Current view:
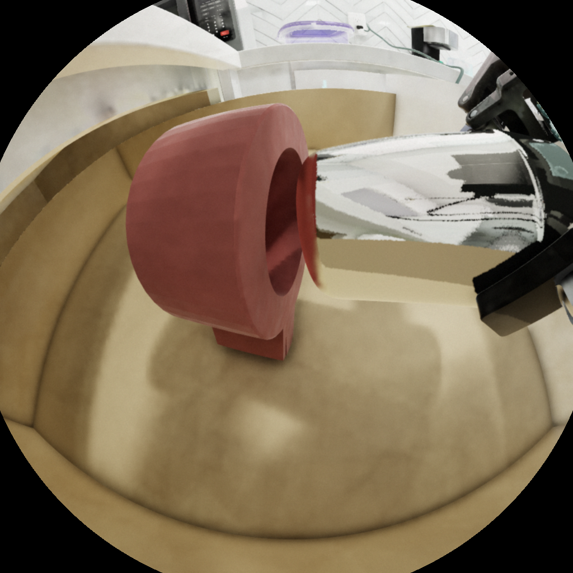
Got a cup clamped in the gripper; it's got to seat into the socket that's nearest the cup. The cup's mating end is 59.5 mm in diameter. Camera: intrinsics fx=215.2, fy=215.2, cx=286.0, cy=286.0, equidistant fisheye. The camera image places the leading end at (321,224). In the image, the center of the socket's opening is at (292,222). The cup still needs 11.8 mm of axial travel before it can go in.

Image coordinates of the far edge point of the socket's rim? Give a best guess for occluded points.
(305,223)
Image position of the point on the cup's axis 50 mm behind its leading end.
(448,218)
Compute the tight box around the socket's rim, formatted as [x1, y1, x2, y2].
[265, 148, 306, 296]
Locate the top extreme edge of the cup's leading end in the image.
(313,161)
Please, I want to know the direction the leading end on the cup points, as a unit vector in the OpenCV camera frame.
[-0.89, 0.00, 0.45]
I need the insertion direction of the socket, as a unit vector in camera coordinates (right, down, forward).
[-0.96, -0.14, 0.24]
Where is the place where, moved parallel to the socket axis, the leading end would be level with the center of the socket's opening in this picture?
(292,222)
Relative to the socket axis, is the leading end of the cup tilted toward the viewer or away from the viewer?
away
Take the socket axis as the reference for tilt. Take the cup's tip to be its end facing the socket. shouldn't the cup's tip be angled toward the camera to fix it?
yes
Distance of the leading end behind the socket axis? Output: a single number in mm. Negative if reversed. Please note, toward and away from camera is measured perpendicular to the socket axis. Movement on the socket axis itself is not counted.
0
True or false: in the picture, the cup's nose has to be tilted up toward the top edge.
True
